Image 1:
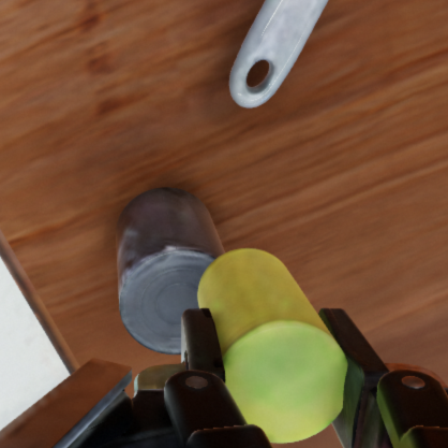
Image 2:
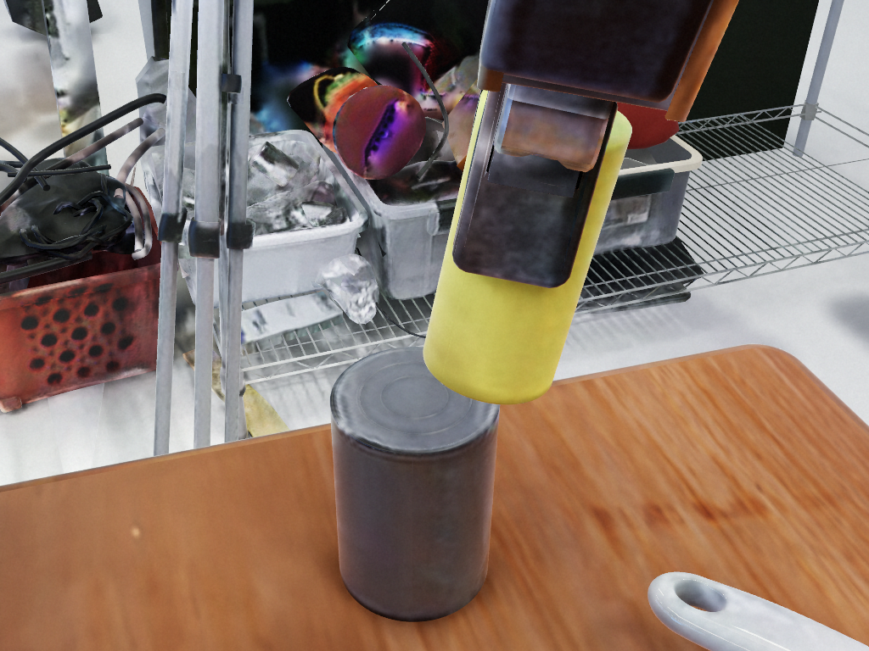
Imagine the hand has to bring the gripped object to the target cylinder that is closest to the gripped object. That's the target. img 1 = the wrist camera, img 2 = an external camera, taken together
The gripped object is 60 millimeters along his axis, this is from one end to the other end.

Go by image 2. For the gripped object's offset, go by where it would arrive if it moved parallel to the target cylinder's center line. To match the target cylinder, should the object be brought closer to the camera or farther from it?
Farther
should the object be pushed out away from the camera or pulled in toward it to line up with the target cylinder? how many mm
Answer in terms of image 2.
pushed out away from the camera, 18.1 mm
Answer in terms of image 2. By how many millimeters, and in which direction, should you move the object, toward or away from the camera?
18.1 mm away from the camera
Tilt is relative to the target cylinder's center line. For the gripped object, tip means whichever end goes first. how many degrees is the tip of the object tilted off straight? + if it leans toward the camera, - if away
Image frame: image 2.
+3°
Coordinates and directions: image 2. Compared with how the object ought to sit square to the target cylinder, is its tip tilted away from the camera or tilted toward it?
Toward it
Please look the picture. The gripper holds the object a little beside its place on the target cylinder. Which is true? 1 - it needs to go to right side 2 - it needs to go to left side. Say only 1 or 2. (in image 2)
2
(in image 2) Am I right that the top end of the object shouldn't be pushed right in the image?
Yes
